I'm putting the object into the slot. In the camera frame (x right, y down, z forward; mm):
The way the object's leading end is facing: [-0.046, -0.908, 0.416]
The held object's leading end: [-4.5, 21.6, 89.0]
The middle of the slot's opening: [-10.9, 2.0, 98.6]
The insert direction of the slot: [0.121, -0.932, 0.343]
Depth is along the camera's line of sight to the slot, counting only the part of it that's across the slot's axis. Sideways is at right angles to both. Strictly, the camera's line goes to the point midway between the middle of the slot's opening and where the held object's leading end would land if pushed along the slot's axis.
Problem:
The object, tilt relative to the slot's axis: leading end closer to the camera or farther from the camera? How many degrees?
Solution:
farther, 5.5°

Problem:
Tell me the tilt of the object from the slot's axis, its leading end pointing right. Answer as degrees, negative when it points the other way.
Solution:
-9.0

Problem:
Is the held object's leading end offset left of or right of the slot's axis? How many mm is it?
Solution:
right, 9 mm

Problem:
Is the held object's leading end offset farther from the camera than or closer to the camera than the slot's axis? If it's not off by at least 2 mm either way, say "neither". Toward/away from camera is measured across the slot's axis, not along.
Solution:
closer
